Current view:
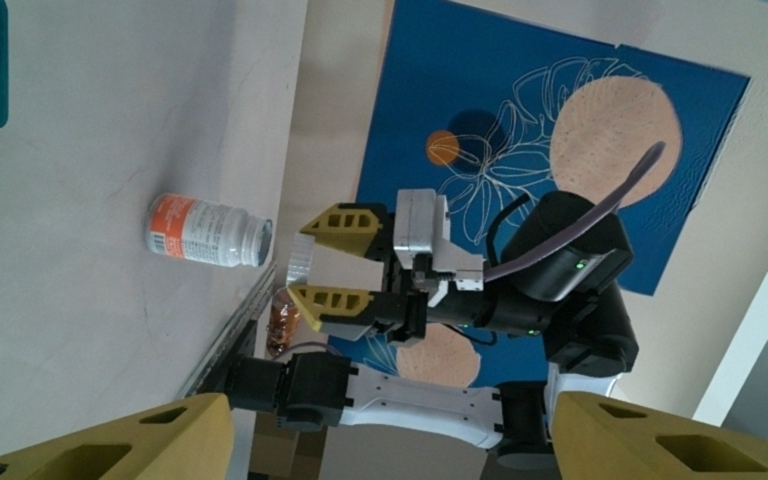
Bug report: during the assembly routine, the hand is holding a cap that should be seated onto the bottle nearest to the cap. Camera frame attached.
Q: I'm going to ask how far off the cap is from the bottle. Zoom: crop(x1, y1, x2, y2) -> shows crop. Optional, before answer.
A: crop(220, 170, 350, 300)
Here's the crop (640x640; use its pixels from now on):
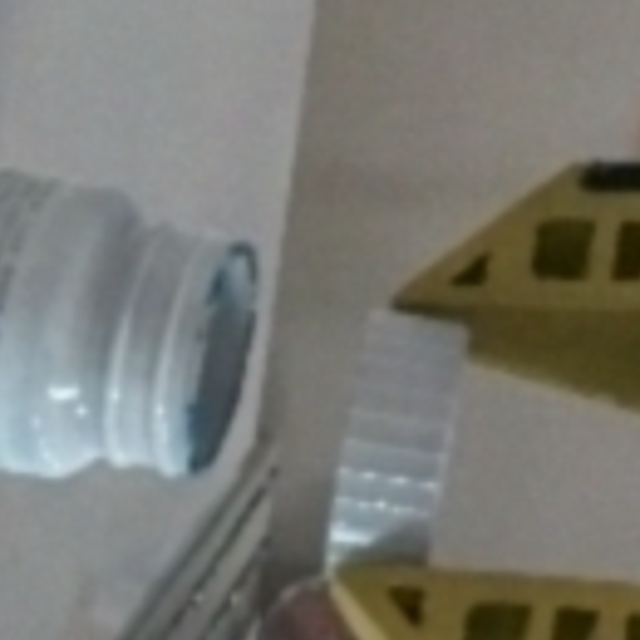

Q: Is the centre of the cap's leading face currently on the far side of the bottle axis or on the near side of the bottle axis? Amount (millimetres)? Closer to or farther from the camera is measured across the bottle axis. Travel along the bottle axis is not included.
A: Unclear from this view: probably between 10.0 mm to the far side and 25.0 mm to the far side. A closer look or another angle would help.

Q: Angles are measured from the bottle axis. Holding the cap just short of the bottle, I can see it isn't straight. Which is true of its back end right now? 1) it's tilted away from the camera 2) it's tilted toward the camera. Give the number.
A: 1

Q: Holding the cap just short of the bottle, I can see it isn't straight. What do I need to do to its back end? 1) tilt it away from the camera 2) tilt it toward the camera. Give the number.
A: 2

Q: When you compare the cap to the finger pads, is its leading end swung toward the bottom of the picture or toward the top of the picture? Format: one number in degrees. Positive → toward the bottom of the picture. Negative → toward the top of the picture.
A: 1

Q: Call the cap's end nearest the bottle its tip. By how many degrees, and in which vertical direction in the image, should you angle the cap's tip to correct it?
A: 2° up

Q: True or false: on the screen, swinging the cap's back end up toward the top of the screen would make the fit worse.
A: True

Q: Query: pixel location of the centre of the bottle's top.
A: [226, 358]

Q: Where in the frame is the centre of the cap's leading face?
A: [348, 442]

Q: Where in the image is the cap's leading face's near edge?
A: [342, 442]

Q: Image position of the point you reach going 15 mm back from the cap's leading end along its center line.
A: [445, 457]

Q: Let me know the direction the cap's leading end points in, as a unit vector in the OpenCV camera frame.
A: [-0.97, -0.17, -0.16]

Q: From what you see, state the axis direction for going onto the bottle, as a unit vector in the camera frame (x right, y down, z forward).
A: [-0.98, -0.20, -0.06]

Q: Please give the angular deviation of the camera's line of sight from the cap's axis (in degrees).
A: 88°

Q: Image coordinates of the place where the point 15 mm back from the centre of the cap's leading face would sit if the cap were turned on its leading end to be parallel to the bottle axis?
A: [444, 460]

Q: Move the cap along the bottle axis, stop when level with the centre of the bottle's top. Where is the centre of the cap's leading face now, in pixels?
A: [232, 419]

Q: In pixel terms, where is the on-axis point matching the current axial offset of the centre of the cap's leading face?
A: [347, 382]
